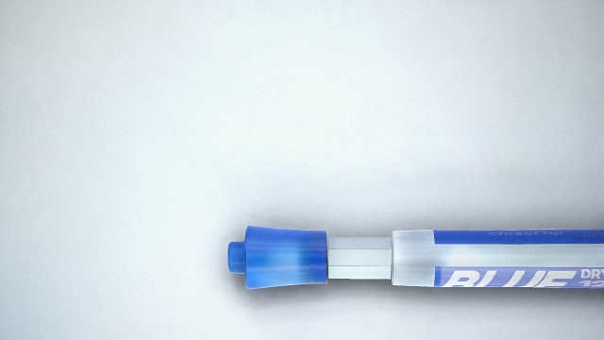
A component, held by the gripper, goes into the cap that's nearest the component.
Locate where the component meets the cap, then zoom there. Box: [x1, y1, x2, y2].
[310, 170, 470, 330]
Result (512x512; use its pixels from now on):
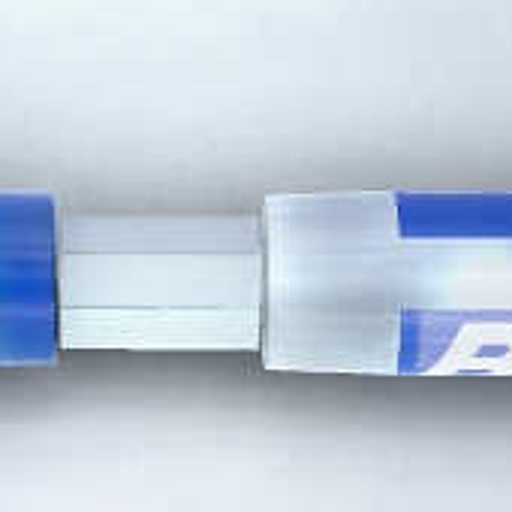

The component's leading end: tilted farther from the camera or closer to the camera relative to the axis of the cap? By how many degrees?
0.1 degrees closer

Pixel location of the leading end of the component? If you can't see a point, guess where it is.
[61, 282]

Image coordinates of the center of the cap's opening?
[54, 278]

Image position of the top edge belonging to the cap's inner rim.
[54, 200]

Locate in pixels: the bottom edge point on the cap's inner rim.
[55, 356]

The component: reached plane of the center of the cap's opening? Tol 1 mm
yes

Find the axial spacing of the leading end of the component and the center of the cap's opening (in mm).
0.7

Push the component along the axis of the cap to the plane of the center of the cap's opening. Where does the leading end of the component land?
[54, 282]

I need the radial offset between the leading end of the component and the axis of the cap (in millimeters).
0.4
